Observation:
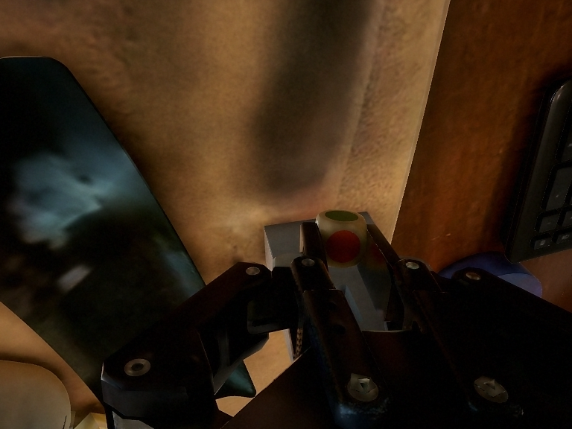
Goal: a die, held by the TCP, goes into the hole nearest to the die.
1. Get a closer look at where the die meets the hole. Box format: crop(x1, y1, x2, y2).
crop(270, 170, 440, 340)
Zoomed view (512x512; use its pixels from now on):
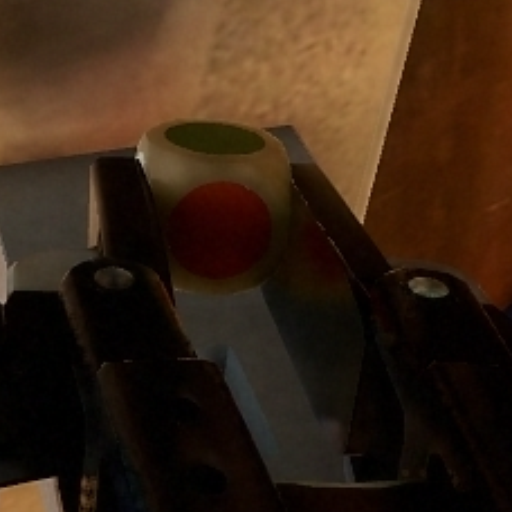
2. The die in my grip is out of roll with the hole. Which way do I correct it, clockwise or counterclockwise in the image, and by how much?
Counterclockwise, by 11°.
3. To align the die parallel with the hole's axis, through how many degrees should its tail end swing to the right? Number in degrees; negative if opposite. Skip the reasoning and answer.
0
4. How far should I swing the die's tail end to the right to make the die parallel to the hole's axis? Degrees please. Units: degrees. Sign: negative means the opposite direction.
0
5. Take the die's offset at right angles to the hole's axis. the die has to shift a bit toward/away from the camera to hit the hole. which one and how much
toward, 5 mm
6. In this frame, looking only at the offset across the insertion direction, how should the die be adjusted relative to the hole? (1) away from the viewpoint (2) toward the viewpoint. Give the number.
2
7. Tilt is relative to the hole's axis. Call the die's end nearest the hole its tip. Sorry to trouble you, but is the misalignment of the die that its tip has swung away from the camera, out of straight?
No
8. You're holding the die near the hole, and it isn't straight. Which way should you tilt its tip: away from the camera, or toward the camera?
away
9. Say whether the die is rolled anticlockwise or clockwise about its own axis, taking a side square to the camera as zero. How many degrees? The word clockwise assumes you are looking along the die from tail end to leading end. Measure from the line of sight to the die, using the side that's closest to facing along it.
Anticlockwise, 11 degrees
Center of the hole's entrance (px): (186, 408)
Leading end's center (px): (201, 267)
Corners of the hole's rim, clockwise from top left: (96, 366), (230, 342), (282, 454), (135, 482)
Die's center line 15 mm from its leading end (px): (210, 175)
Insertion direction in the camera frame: [0.01, 0.80, 0.60]
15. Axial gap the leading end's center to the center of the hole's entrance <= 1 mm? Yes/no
No
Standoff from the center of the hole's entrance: 27 mm
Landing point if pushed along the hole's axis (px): (189, 384)
